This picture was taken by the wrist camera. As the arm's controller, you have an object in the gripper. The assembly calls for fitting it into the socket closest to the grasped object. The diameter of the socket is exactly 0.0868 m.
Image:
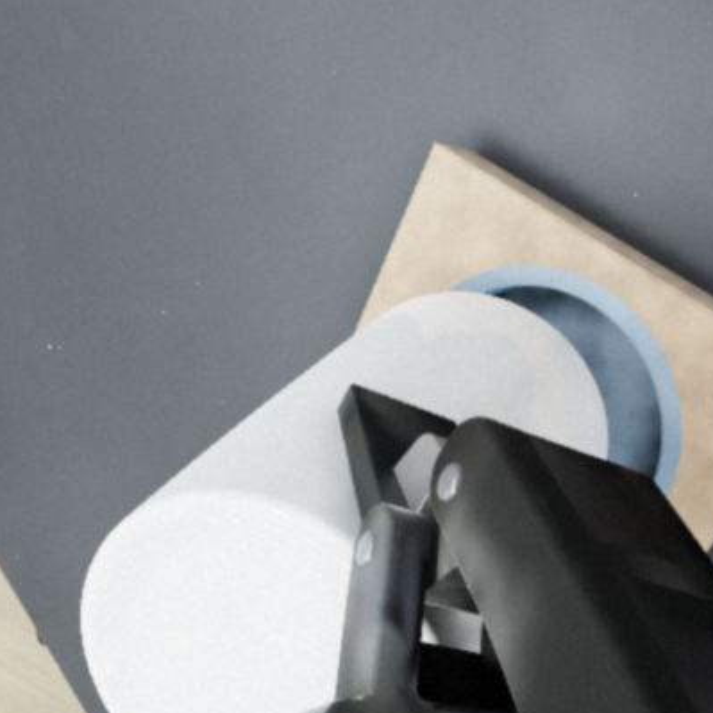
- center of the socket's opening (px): (524, 429)
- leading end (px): (466, 435)
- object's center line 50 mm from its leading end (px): (410, 501)
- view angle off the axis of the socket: 26°
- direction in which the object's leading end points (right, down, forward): [0.26, -0.40, 0.88]
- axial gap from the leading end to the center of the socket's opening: 18 mm
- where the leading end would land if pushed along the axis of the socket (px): (492, 425)
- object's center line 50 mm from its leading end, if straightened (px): (373, 470)
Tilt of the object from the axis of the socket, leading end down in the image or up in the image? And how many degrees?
up, 12°
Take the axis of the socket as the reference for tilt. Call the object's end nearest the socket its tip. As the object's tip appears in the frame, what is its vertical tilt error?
Tip tilted up
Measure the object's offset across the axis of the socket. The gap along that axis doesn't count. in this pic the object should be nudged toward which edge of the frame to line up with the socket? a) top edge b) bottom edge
b
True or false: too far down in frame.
False
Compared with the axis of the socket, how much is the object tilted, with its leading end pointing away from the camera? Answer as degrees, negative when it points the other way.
7
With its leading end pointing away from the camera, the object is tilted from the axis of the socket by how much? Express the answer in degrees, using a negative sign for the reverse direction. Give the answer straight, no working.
7
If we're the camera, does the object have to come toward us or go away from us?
toward us
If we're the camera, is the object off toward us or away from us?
away from us
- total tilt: 14°
